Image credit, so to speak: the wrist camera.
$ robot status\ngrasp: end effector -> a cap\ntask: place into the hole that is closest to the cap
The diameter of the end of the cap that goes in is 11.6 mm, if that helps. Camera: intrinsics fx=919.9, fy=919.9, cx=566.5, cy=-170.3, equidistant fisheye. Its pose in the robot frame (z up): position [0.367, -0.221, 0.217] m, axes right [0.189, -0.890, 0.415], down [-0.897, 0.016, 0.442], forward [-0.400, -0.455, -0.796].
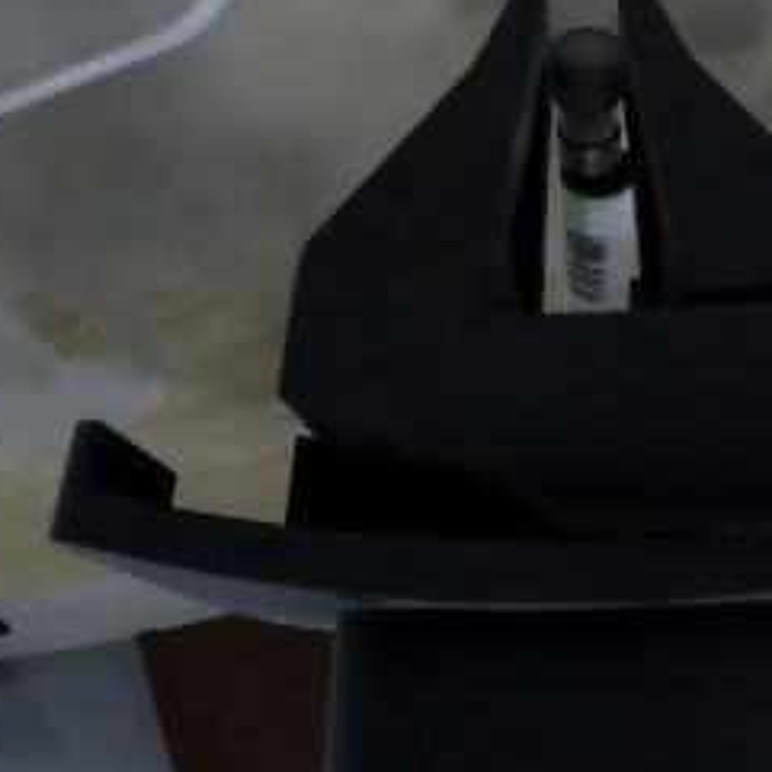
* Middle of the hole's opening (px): (597, 168)
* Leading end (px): (589, 154)
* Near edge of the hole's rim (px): (597, 194)
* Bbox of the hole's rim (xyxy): [565, 144, 630, 193]
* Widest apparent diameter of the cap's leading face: 64 px
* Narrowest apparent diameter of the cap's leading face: 41 px
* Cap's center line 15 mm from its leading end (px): (587, 90)
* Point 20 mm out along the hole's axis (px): (598, 96)
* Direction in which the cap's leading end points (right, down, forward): [0.03, 0.93, 0.36]
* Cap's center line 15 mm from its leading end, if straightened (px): (589, 99)
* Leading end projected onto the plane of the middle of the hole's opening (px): (589, 170)
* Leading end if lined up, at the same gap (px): (597, 152)
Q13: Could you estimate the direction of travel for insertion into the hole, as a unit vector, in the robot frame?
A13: [-0.97, -0.23, 0.00]
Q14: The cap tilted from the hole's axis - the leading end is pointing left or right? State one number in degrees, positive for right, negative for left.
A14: +1.0
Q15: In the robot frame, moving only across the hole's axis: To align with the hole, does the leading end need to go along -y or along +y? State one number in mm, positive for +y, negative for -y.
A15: -2
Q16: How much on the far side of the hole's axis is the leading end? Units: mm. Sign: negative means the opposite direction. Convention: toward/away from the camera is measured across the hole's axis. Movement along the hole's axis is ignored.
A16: 0
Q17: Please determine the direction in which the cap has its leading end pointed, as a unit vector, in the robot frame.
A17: [-0.97, -0.18, 0.14]
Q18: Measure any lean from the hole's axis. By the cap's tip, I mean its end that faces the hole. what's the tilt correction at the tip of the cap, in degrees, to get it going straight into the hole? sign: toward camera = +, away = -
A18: -8.9°
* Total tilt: 8.9°
